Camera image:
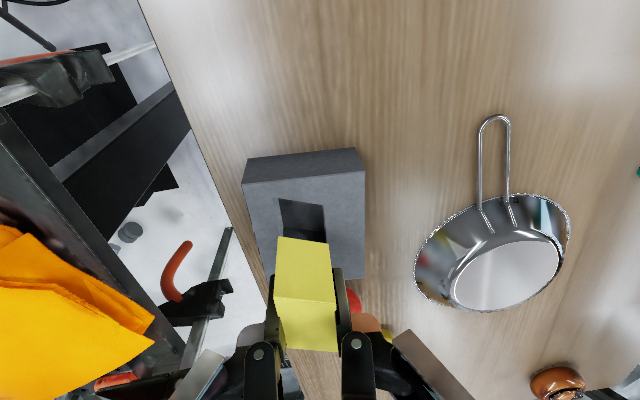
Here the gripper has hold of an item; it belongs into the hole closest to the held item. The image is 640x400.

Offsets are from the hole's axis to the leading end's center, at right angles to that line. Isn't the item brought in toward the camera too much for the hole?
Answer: No

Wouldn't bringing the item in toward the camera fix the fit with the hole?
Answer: Yes

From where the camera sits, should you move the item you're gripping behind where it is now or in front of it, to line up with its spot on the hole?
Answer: In front

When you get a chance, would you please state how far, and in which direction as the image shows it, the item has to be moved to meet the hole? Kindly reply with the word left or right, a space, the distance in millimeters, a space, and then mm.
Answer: left 1.8 mm
